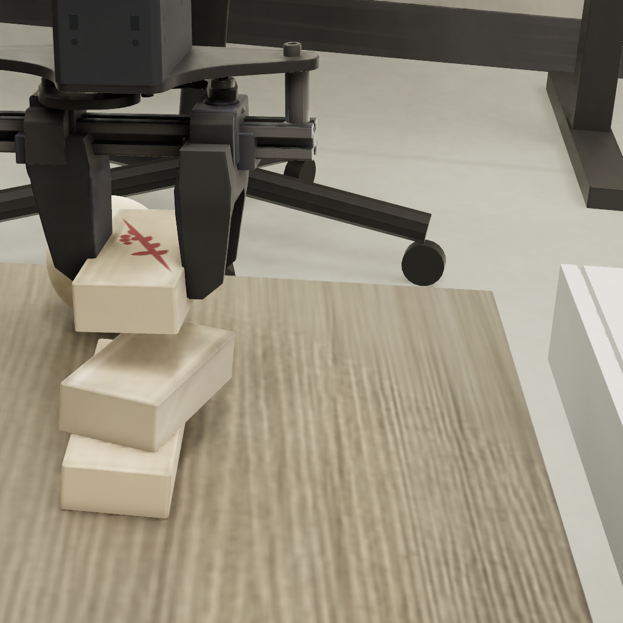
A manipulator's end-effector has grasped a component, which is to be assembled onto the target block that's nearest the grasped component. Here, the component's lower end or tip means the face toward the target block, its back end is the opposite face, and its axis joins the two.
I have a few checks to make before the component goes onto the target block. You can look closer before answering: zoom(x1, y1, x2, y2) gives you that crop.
zoom(0, 130, 380, 510)
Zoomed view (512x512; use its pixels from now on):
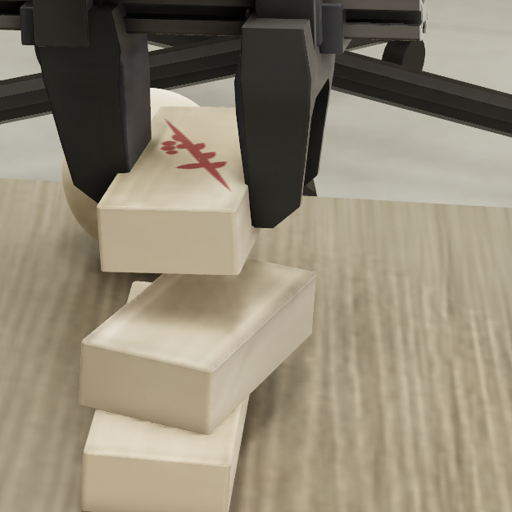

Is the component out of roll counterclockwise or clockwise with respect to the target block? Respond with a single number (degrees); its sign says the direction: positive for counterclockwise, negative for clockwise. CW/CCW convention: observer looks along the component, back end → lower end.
11

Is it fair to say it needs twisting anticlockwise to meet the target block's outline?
No

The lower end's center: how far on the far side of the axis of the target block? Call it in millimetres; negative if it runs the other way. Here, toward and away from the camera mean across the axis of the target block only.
14.7

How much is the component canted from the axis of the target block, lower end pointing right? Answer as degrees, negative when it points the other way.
7

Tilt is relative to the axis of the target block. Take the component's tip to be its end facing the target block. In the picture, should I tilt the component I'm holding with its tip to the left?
Yes

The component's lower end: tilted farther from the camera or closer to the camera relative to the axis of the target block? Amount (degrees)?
0 degrees

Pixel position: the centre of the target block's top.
(203, 304)

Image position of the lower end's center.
(199, 218)

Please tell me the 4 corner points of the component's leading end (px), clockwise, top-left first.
(163, 166), (290, 169), (238, 276), (100, 272)

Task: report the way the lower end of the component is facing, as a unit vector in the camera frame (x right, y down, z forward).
[0.03, 0.93, 0.38]

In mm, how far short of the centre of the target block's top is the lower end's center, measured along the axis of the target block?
13.5 mm

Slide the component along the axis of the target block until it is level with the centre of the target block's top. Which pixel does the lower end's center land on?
(195, 277)
